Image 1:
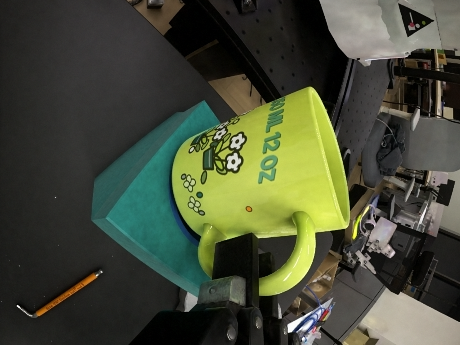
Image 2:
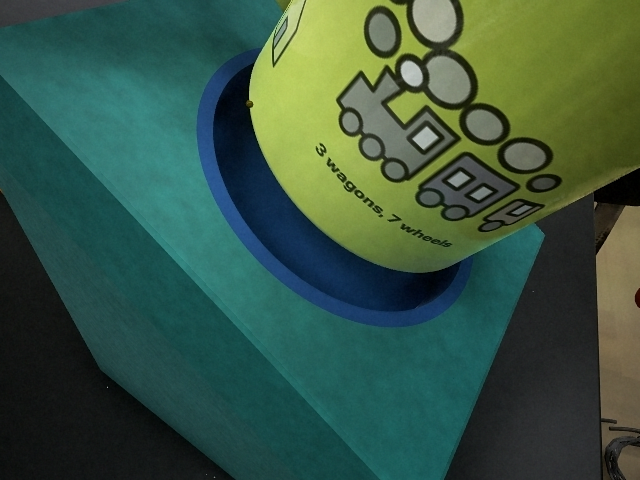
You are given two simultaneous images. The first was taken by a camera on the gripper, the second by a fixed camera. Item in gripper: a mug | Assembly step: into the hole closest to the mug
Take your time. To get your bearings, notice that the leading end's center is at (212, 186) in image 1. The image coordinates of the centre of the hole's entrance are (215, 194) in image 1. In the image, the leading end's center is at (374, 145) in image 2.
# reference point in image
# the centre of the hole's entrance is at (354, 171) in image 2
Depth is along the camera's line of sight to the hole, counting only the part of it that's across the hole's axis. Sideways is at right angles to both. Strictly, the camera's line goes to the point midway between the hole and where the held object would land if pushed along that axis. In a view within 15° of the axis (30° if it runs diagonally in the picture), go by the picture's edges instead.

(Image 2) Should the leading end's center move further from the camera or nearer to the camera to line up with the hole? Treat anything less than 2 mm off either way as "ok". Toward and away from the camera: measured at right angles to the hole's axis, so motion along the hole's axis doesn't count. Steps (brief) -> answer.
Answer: Image 2: leading end at (374, 145), hole at (354, 171)
Image 1: leading end at (212, 186), hole at (215, 194)
Let g be the gap along the axis, d the offset away from image 2's camera, and s the offset downward in image 2
s ≈ -1.2 mm
In image 2 it looks 9.8 mm out along the axis: 0.78 g + 0.62 d = 9.8
In image 1 it looks -1.3 mm out along the axis: 0.76 g - 0.44 d + 0.48 s = -1.3
Solving: g = 4.7 mm, d = 9.8 mm
=> Nearer
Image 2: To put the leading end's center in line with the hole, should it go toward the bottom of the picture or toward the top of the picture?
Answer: Down
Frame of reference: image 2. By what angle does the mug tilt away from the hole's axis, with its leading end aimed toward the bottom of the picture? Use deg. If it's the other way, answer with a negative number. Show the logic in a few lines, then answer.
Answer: Leading end at (374, 145)
50 mm back along its center line: (509, 19)
If it were straight, that would be at (506, 14)
The difference has a component of 5.7 px toward the bottom of the picture
At about 4.44 px/mm, that's 5.7 / 4.44 = 1.3 mm
Its tail end leans asin(1.3 / 50) = 1° that way, so its leading end points toward the top of the picture
=> -1
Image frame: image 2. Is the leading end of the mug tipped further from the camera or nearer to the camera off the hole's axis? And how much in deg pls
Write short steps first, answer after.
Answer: If it were straight, the mug would be seen about 55° from end-on
It's seen about 54° from end-on
Its tail end leans 55 - 54 = 1° nearer to the camera, so its leading end points further from the camera
=> Further, 1°
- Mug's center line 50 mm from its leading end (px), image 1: (268, 172)
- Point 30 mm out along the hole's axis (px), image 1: (245, 187)
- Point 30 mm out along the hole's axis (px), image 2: (422, 105)
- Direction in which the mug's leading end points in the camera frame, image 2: [-0.52, 0.42, 0.74]
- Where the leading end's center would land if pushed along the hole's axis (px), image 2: (365, 154)
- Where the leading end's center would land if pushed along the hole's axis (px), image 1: (207, 187)
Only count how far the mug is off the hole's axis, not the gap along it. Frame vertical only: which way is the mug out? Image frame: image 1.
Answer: Toward the top
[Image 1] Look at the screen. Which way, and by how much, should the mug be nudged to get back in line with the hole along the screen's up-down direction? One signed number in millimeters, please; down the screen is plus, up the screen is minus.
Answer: +6.5 mm
